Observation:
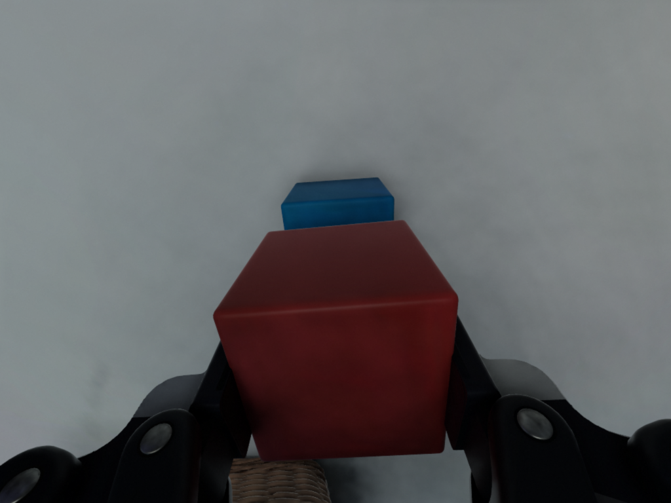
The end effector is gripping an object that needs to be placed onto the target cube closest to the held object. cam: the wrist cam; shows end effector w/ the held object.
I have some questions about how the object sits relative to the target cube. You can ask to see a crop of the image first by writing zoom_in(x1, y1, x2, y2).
zoom_in(170, 90, 480, 400)
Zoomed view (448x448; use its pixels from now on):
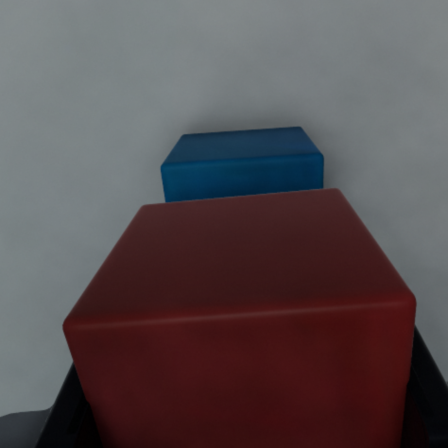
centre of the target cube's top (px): [246, 234]
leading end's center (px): [247, 281]
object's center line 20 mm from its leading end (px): [248, 326]
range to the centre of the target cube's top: 13.1 cm
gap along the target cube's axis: 24.9 mm
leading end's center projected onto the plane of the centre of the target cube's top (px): [246, 241]
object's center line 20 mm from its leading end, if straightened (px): [249, 327]
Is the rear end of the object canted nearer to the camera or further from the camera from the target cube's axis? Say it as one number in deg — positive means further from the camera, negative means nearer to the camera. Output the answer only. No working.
0
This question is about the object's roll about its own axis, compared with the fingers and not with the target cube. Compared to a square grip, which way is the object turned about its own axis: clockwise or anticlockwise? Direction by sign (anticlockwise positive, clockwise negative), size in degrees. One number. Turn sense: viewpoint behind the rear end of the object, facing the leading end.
1
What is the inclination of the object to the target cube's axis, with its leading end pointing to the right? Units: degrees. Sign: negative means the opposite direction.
0
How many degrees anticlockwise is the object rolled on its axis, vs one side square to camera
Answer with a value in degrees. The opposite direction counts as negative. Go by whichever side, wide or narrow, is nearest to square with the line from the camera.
4
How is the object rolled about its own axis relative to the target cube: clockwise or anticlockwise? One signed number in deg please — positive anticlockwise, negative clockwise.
2
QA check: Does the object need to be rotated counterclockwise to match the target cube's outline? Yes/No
No
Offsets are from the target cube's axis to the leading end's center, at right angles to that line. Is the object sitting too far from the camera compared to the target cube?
Yes
